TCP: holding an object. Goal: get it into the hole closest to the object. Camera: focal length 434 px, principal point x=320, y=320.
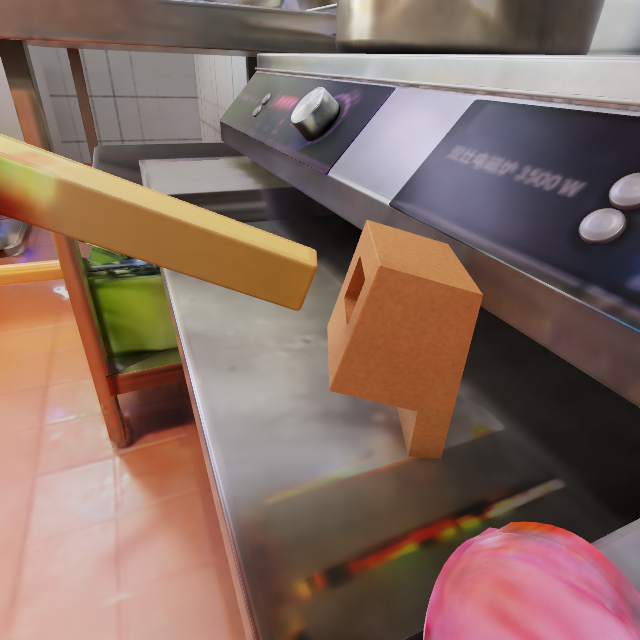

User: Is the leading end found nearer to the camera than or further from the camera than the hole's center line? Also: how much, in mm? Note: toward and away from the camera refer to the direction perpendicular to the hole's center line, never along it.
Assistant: Hard to tell from this view: probably between 5.0 mm nearer and 5.0 mm further. I'd look again from closer, or from another side.
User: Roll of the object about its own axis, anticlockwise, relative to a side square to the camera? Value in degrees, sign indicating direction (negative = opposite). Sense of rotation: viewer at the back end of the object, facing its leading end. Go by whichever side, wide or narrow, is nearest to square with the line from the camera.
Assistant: -20
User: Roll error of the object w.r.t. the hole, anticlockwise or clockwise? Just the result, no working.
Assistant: Anticlockwise
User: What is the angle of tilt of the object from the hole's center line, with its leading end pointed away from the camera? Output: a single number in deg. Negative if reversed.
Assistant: +2
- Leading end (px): x=309, y=280
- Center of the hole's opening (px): x=353, y=289
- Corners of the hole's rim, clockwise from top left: x=360, y=254, x=365, y=280, x=346, y=326, x=343, y=297
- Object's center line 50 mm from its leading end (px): x=201, y=243
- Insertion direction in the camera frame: [0.96, 0.25, 0.15]
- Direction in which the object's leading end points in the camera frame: [0.93, 0.31, 0.19]
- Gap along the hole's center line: 20.8 mm
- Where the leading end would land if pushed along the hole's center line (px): x=352, y=292
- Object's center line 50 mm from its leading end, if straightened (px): x=200, y=250
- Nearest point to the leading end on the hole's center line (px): x=310, y=277
